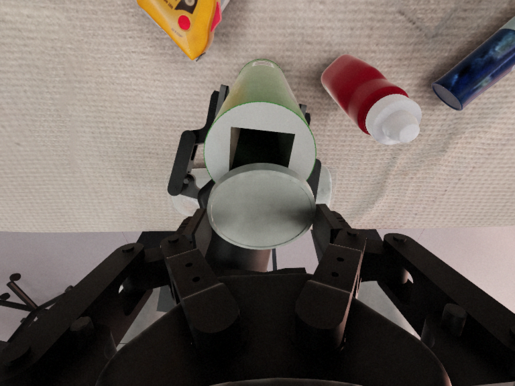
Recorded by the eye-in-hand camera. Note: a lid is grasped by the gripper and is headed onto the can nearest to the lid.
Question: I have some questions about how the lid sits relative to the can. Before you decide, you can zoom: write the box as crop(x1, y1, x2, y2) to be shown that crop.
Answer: crop(40, 70, 340, 370)
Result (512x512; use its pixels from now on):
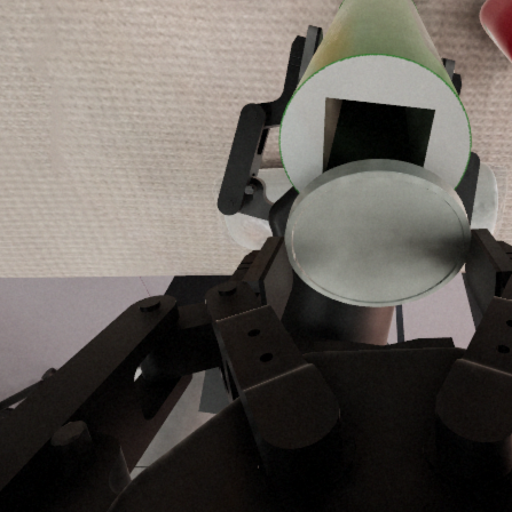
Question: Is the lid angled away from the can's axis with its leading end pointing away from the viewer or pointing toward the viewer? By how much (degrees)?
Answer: 3° toward
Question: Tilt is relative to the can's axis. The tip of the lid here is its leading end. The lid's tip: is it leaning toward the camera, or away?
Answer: toward
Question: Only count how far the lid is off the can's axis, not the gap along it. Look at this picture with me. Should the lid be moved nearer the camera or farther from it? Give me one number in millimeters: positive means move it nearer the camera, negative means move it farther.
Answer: +33.9 mm
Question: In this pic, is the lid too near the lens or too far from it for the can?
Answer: Too far
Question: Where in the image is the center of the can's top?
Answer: (374, 153)
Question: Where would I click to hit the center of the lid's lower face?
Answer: (377, 234)
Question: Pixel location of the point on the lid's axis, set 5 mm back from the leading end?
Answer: (377, 243)
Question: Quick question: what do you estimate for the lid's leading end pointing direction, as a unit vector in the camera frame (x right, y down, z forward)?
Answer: [0.00, -0.63, 0.78]
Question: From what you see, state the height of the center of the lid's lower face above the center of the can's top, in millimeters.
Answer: 2.9
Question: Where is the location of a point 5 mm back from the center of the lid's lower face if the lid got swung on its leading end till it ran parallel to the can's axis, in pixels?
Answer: (377, 243)
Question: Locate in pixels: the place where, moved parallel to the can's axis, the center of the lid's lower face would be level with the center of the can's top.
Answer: (377, 230)
